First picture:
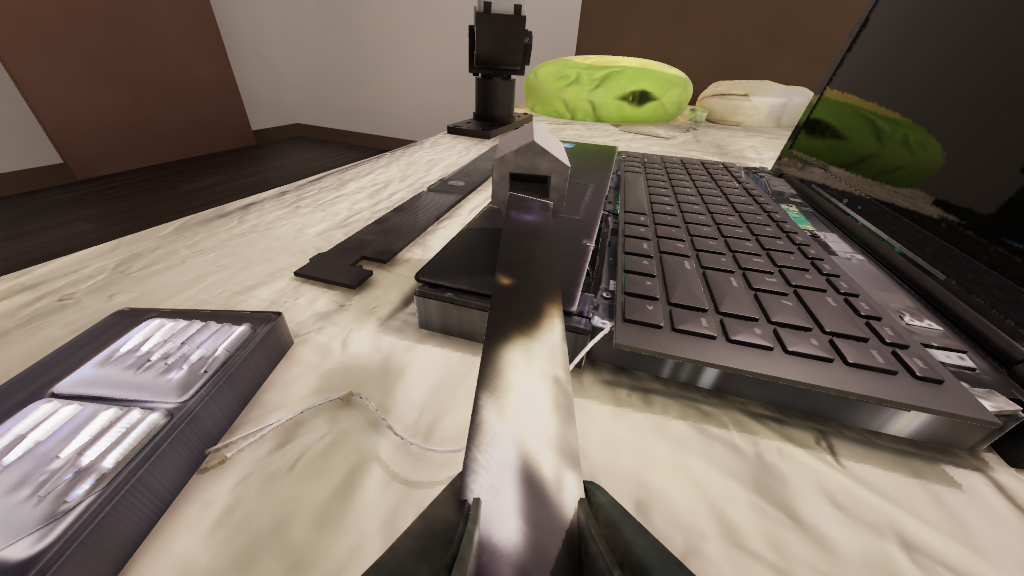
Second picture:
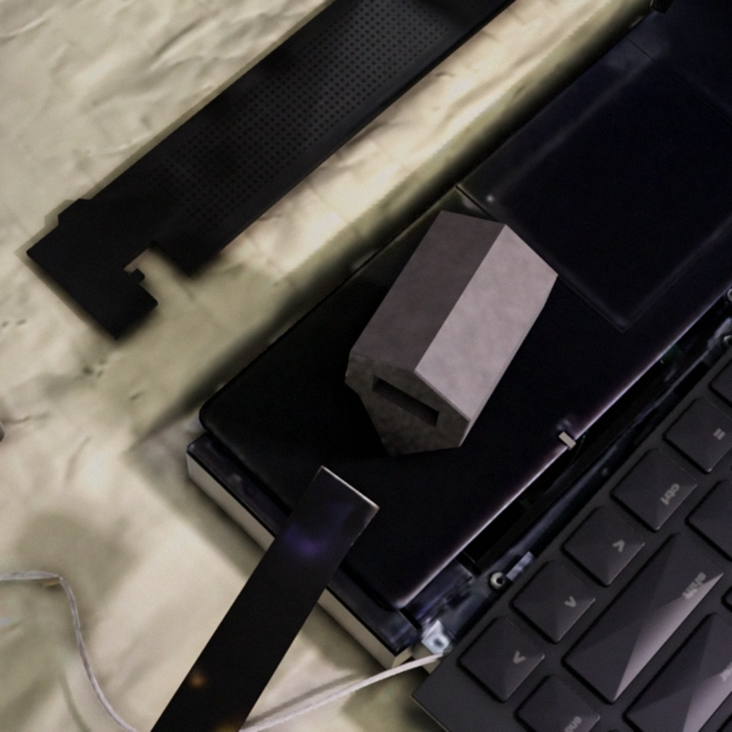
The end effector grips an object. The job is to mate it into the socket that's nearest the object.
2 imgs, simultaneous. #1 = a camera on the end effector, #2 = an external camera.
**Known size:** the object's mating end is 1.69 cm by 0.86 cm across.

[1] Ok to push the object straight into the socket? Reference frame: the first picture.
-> Not yet. Roll the object 7.7° counterclockwise, as seen from its back end. Then slide it straight in.
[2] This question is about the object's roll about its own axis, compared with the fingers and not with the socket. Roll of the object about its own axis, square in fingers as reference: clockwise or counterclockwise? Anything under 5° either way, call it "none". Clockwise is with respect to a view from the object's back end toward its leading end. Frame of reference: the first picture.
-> Clockwise
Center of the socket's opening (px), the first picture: x=529, y=185
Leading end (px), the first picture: x=529, y=207
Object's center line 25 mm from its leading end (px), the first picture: x=528, y=238
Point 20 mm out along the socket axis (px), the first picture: x=529, y=202
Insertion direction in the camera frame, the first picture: [0.04, -0.55, 0.83]
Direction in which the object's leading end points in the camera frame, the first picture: [0.05, -0.57, 0.82]
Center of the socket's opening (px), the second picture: x=405, y=401
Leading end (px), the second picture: x=349, y=489
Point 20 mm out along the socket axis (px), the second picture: x=363, y=468
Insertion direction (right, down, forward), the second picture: [0.50, -0.78, 0.37]
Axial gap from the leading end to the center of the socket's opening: 26.1 mm
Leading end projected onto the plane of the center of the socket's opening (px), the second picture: x=404, y=400
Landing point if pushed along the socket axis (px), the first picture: x=529, y=185
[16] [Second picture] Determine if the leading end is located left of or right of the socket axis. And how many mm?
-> 0.2 mm left
